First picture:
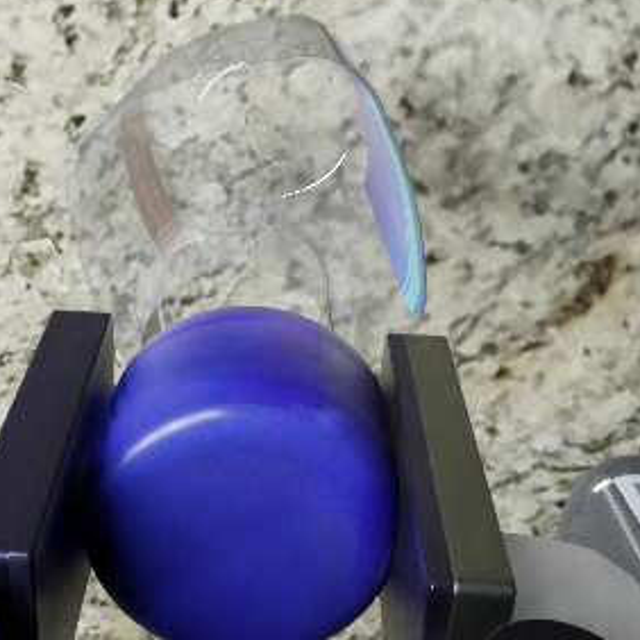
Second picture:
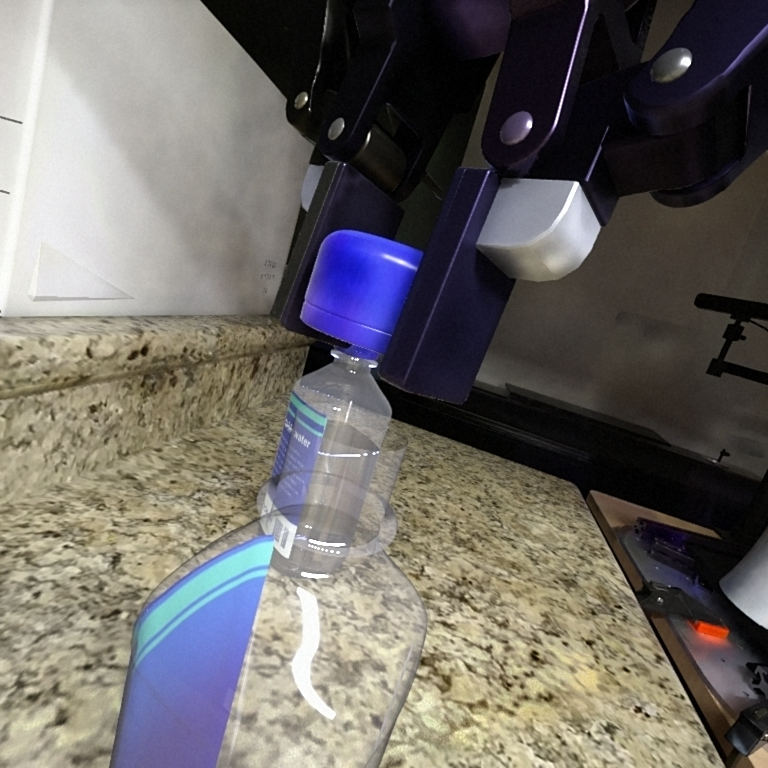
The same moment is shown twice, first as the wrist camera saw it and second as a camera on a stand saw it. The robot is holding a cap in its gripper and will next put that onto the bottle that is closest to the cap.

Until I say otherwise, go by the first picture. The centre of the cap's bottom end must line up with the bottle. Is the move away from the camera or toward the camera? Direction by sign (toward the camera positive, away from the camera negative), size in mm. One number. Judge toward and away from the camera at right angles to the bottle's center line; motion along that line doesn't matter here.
-0.3
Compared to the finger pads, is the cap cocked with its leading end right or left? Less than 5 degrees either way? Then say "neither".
neither
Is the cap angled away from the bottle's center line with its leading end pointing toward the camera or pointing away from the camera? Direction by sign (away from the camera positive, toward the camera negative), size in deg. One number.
-2.2
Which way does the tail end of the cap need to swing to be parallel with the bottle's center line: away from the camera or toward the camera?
Toward
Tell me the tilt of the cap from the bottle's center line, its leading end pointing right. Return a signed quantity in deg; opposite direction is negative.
0.6
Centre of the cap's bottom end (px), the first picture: [249, 433]
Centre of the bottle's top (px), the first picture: [243, 307]
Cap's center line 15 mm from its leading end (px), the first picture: [242, 517]
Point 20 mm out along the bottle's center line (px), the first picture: [238, 365]
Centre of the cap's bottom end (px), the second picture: [370, 340]
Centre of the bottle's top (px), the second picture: [331, 499]
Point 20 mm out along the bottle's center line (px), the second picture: [354, 419]
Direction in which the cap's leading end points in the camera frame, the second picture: [-0.31, 0.93, 0.20]
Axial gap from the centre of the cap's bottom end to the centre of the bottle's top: 37.5 mm
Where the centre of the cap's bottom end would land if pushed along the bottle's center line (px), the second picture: [325, 495]
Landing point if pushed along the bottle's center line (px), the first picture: [256, 306]
